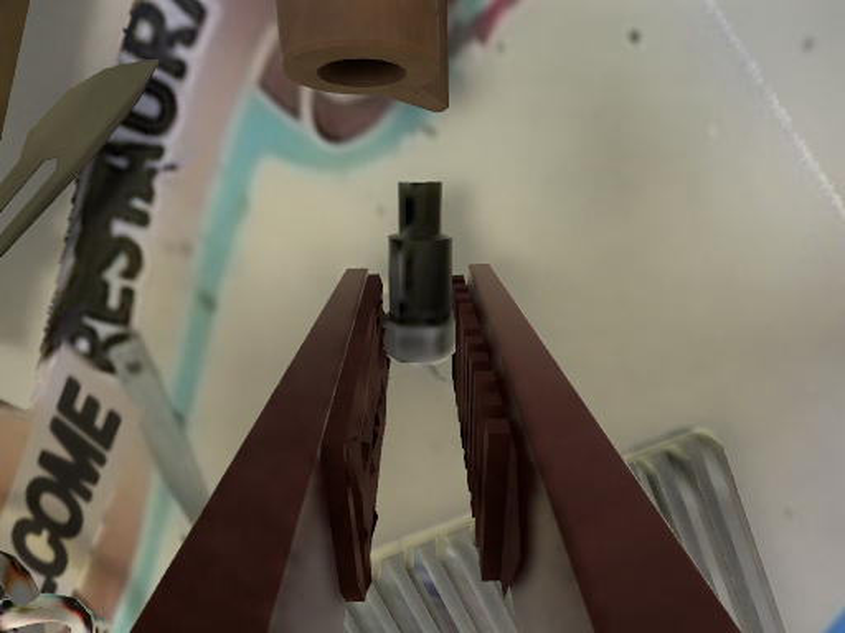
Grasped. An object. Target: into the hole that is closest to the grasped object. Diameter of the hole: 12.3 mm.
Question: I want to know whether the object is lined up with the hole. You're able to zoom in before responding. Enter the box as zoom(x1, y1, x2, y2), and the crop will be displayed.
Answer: zoom(130, 30, 620, 520)
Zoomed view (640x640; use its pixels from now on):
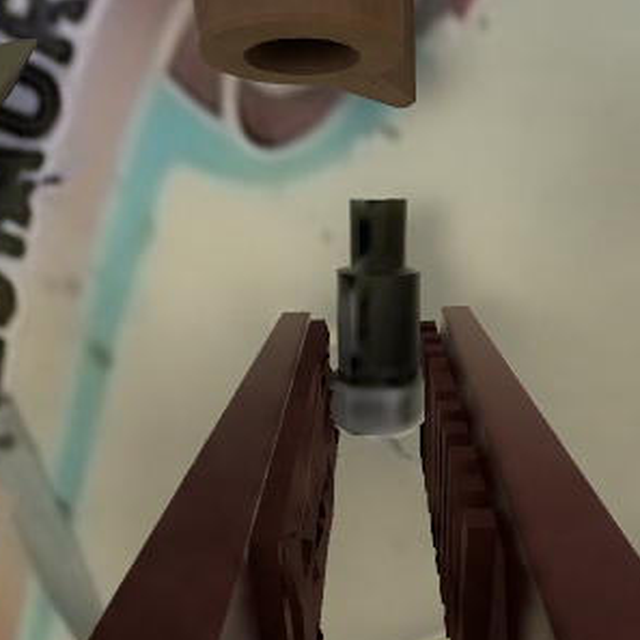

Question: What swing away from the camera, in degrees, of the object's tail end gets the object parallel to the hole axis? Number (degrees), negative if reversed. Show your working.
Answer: If it were straight, the object would be seen about 86° from end-on
It's seen about 91° from end-on
Its tail end leans 91 - 86 = 5° farther from the camera, so its leading end points closer to the camera
So: -5

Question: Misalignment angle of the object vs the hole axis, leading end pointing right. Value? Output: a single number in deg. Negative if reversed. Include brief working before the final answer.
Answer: Leading end at [378, 198]
20 mm back along its center line: [379, 364]
If it were straight, that would be at [383, 368]
The difference has a component of 3.4 px left
At about 8.0 px/mm, that's 3.4 / 8.0 = 0.4 mm
Its tail end leans asin(0.4 / 20) = 1° that way, so its leading end points right
So: +1

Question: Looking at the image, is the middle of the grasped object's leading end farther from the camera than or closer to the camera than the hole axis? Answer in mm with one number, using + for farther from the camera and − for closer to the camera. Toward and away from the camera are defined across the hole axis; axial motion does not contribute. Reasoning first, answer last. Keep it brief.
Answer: Leading end at [378, 198], hole at [302, 58]
Gap along the axis ≈ 14.4 mm
Pushed straight in, it lands at [374, 61]
Its miss has a component of 4.0 px farther from the camera
Scale that way ≈ 2.93 px/mm
Offset = 4.0 / 2.93 = 1.4 mm
So: +1.4
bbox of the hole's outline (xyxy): [242, 37, 361, 75]
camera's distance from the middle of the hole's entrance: 7.0 cm
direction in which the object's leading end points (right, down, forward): [0.00, -0.95, -0.32]
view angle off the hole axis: 74°
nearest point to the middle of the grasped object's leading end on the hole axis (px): [310, 199]
